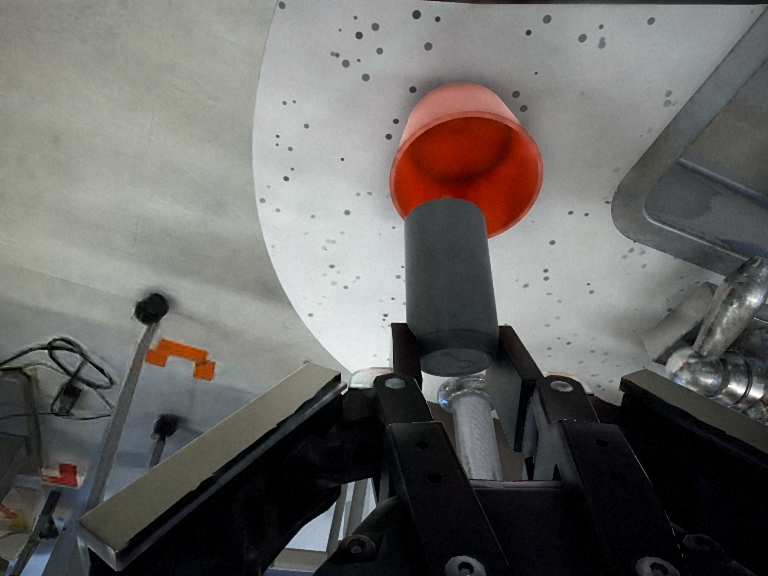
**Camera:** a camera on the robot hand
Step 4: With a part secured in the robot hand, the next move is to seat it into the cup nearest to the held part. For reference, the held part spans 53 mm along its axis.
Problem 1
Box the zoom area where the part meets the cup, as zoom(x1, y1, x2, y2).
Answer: zoom(250, 90, 610, 450)
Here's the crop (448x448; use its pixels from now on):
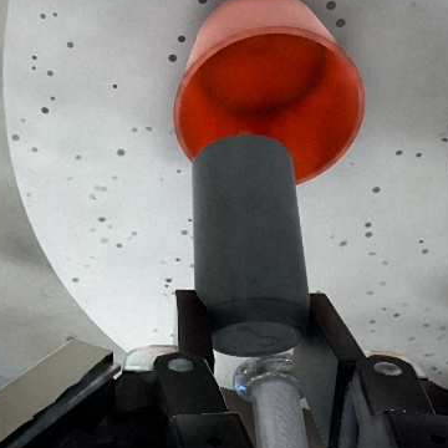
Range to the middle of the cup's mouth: 20.7 cm
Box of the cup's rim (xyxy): [179, 33, 358, 187]
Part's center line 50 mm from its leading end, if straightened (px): (253, 295)
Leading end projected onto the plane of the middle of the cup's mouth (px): (237, 117)
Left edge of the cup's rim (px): (180, 130)
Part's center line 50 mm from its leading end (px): (253, 327)
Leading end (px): (241, 162)
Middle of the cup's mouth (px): (268, 117)

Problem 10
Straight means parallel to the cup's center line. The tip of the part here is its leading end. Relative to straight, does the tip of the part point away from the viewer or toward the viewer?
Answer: toward
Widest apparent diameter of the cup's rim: 181 px
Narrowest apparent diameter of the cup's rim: 151 px
